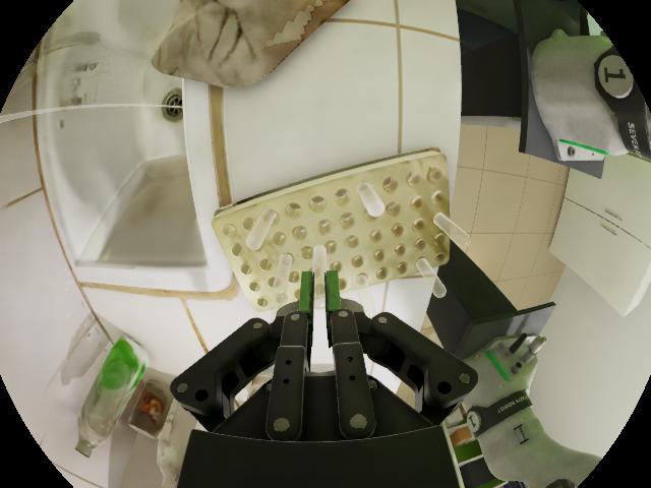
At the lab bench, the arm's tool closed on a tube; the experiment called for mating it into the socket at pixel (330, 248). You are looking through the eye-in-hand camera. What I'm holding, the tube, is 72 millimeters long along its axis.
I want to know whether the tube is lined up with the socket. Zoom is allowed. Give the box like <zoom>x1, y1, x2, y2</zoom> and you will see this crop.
<zoom>260, 190, 370, 300</zoom>
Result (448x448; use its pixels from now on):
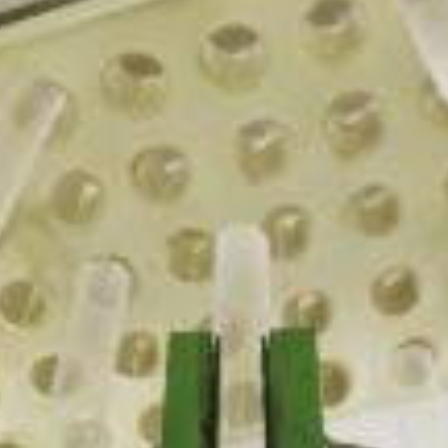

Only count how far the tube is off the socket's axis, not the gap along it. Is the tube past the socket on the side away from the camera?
No

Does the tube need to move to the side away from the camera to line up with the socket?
Yes

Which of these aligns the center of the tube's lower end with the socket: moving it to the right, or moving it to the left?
Right
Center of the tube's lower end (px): (242, 248)
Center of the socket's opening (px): (284, 236)
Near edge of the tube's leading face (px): (240, 223)
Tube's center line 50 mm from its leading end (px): (242, 388)
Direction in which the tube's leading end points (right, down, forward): [-0.02, -0.43, 0.90]
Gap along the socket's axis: 11 mm
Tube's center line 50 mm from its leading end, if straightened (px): (244, 392)
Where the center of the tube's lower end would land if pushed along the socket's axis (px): (241, 223)
